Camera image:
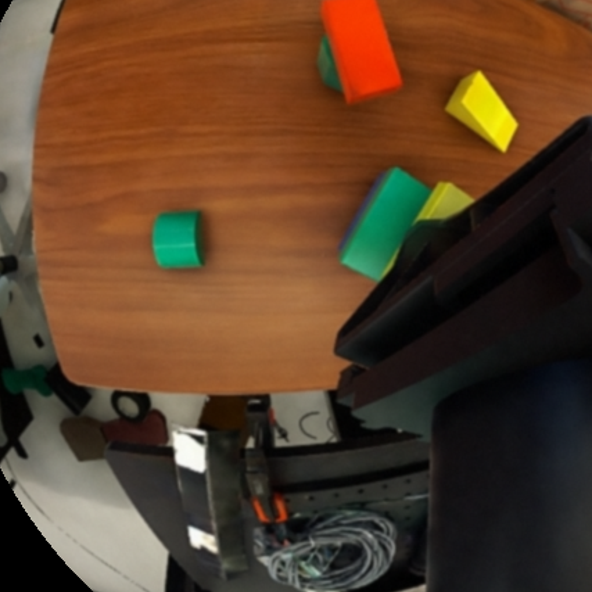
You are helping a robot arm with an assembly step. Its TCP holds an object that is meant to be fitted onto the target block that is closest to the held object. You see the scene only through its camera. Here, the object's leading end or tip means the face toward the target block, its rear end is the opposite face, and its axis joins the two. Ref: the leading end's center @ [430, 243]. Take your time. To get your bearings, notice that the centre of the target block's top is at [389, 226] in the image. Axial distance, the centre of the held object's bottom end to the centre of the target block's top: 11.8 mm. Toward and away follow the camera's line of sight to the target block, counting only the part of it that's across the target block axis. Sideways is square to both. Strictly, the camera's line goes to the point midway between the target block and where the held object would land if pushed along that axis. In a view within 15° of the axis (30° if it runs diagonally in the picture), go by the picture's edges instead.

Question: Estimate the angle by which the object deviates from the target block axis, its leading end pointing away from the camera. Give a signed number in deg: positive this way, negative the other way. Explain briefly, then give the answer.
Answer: If it were straight, the object would be seen about 25° from end-on
It's seen about 24° from end-on
Its rear end leans 25 - 24 = 1° toward the camera, so its leading end points away from the camera
Answer: +1

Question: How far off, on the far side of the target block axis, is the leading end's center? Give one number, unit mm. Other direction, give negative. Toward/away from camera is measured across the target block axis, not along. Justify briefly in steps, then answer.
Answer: Leading end at [430, 243], target block at [389, 226]
Gap along the axis ≈ 11.8 mm
Pushed straight on, it lands at [422, 240]
Its miss has a component of 35.4 px away from the camera
Scale that way ≈ 1.68 px/mm
Offset = 35.4 / 1.68 = 21.1 mm
Answer: +21.1

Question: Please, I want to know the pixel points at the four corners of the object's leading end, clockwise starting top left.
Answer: [438, 181], [478, 209], [422, 301], [378, 279]

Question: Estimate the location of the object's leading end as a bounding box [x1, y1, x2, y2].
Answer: [378, 181, 478, 301]
